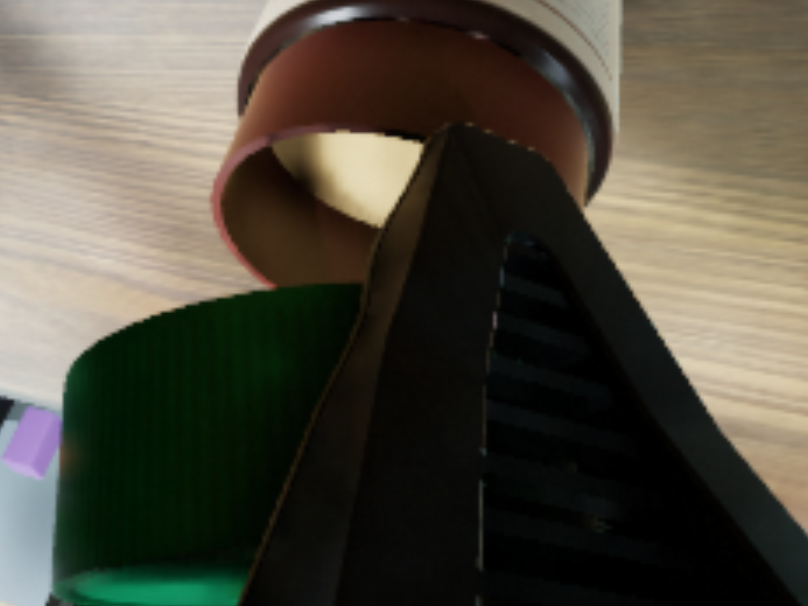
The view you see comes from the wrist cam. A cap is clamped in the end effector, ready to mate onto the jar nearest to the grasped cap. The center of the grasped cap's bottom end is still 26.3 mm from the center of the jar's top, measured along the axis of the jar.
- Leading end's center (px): (315, 385)
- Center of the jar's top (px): (383, 250)
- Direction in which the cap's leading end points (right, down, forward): [-0.06, -0.82, 0.57]
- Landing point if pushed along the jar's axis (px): (358, 233)
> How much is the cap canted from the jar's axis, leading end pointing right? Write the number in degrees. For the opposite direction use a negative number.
-20
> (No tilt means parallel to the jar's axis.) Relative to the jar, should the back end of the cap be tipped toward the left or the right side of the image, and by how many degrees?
Toward the left side, 20 degrees
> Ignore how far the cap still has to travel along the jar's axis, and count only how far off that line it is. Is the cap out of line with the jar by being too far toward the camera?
Yes
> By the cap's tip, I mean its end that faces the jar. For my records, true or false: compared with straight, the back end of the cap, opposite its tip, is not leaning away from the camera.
False
